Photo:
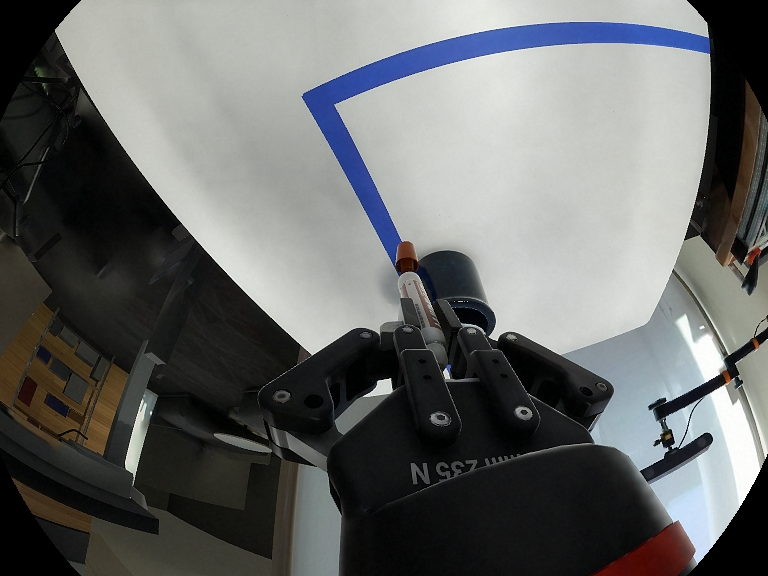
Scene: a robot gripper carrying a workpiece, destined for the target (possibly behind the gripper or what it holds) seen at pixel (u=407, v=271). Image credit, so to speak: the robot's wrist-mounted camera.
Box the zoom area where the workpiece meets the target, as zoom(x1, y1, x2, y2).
zoom(360, 240, 460, 340)
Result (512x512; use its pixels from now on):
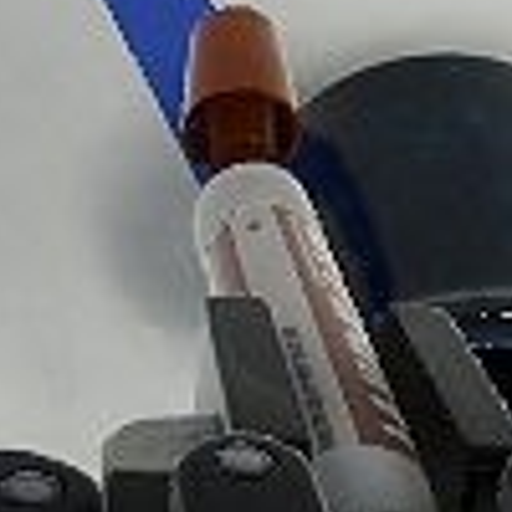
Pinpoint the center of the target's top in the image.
(243, 158)
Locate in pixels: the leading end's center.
(251, 216)
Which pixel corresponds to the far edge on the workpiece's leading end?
(257, 269)
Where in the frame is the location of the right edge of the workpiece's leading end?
(309, 210)
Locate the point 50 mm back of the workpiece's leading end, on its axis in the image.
(304, 374)
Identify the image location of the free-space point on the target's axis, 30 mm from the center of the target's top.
(253, 309)
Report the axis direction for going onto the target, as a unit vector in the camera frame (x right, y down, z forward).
[0.01, -0.73, 0.69]
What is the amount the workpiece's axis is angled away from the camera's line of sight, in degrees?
24 degrees
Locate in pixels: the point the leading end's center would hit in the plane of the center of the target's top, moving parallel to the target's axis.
(249, 190)
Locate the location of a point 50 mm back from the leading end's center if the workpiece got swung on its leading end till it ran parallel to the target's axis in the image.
(268, 492)
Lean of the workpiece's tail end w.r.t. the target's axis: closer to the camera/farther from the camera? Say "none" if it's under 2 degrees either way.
Closer
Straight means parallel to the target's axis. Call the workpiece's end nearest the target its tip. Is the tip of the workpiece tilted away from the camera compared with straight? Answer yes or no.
yes
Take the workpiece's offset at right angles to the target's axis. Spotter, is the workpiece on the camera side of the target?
No
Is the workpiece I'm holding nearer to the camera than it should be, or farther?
It's farther than it should be.
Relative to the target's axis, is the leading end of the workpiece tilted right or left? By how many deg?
Left, 6 degrees
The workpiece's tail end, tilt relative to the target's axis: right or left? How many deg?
Right, 6 degrees
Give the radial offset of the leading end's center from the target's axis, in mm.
6.8 mm
